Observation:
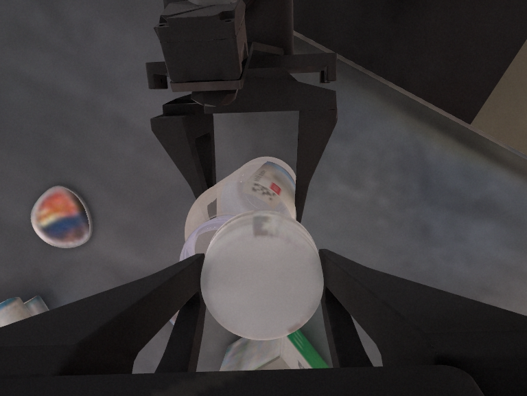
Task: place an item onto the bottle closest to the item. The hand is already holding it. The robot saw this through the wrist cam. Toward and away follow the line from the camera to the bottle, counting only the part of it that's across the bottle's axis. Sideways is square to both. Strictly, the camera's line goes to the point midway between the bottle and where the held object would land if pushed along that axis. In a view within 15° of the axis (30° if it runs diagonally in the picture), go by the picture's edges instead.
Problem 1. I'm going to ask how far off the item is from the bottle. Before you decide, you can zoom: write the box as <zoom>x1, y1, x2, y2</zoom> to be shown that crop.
<zoom>120, 76, 440, 396</zoom>
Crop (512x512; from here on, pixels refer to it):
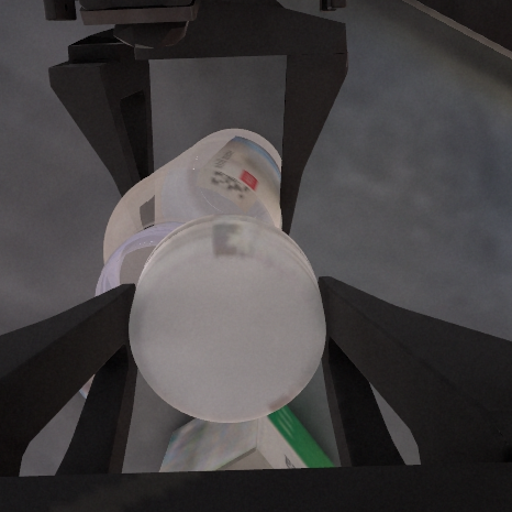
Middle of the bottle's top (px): [161, 307]
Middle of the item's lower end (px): [228, 299]
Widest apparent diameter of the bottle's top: 139 px
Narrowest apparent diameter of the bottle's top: 125 px
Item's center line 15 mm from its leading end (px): [227, 326]
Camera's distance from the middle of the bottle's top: 14.2 cm
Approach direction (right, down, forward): [0.11, -0.20, 0.97]
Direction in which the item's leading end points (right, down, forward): [0.01, -0.20, 0.98]
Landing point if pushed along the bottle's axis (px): [230, 289]
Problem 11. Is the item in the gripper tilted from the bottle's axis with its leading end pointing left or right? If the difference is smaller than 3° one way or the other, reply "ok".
Left
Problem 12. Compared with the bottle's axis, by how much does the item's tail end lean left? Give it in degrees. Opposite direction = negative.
-5.2
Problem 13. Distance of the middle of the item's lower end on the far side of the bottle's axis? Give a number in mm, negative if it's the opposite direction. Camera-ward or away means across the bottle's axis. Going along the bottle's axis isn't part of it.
-12.0
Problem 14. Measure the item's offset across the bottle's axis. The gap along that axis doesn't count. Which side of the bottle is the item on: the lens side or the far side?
the lens side
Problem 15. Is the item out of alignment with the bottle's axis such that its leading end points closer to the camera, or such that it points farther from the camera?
Farther
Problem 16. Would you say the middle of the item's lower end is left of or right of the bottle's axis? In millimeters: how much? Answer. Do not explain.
14.0 mm right
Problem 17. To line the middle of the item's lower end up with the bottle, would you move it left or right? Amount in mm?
14.0 mm left
